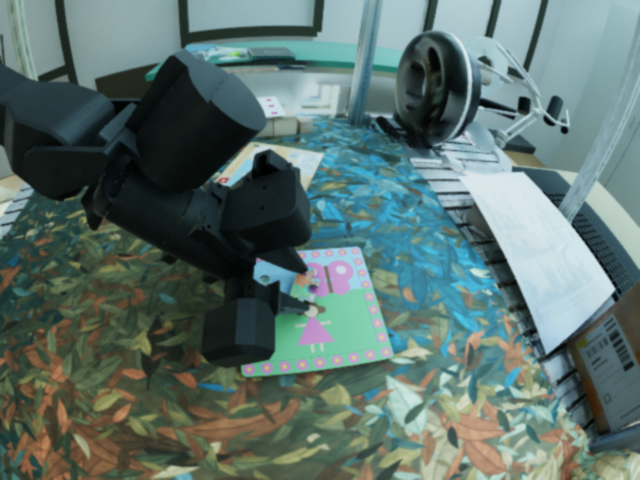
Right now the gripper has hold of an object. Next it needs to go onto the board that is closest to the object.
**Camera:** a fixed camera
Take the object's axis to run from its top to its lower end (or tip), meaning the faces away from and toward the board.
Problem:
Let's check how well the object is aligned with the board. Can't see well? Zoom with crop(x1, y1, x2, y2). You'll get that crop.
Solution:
crop(170, 170, 440, 440)
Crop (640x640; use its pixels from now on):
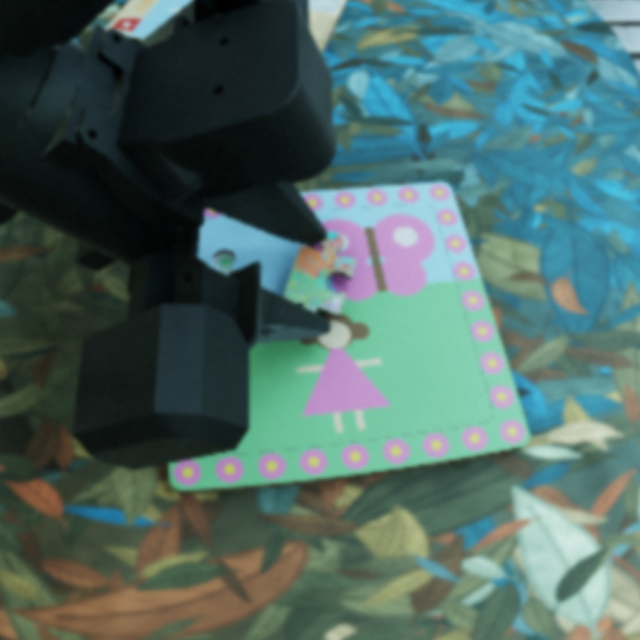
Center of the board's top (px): [330, 316]
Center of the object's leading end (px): [319, 282]
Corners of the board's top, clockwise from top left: [165, 201], [449, 180], [533, 444], [169, 491]
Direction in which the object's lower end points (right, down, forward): [-0.07, 0.60, 0.80]
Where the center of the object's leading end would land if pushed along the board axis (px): [319, 287]
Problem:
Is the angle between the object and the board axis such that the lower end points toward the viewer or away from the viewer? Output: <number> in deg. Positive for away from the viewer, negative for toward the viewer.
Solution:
6
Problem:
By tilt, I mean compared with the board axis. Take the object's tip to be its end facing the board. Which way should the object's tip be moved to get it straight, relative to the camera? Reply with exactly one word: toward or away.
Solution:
toward
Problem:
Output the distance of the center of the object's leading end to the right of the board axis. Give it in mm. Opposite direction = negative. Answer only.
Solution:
-6
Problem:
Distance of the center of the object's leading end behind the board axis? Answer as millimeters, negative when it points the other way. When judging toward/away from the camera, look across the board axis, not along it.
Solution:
15
